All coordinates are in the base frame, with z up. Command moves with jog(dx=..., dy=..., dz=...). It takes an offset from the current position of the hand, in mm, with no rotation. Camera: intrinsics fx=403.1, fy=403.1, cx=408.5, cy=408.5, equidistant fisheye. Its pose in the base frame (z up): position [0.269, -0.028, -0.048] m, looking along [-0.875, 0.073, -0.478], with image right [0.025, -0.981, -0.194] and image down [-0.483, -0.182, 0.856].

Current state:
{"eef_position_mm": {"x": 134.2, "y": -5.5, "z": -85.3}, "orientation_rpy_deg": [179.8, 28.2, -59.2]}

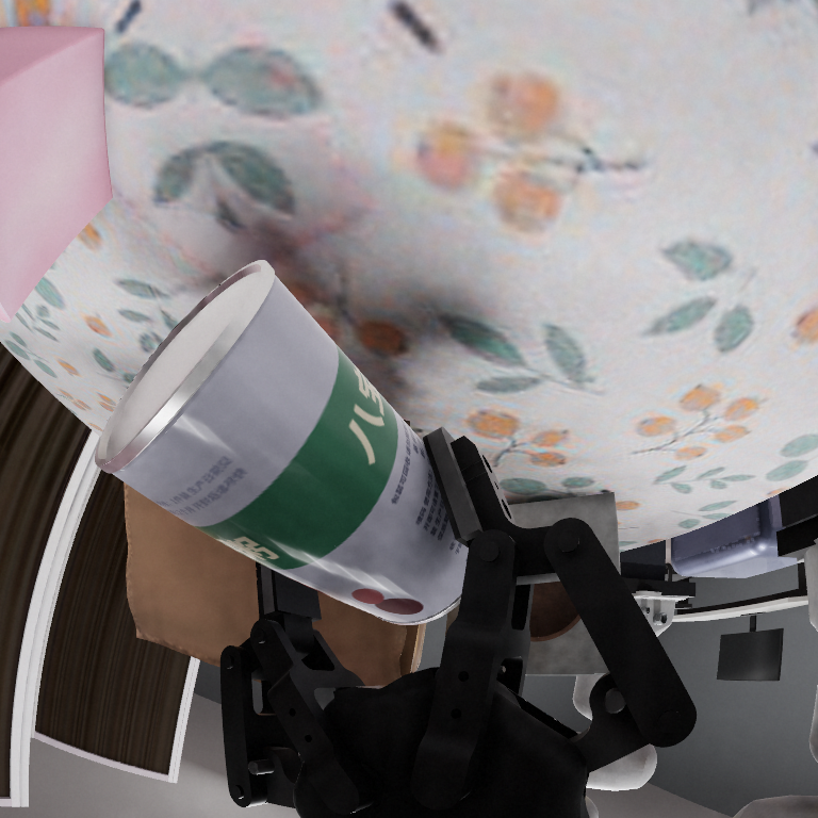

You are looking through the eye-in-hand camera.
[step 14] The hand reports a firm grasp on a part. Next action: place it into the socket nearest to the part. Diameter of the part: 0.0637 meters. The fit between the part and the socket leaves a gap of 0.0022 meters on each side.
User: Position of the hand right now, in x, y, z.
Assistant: {"x": 134.2, "y": -5.5, "z": -85.3}
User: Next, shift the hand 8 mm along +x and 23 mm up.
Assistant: jog(dx=8.0, dy=0.0, dz=23.0)
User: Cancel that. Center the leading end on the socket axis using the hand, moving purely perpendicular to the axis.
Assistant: jog(dx=10.9, dy=-18.1, dz=-3.5)
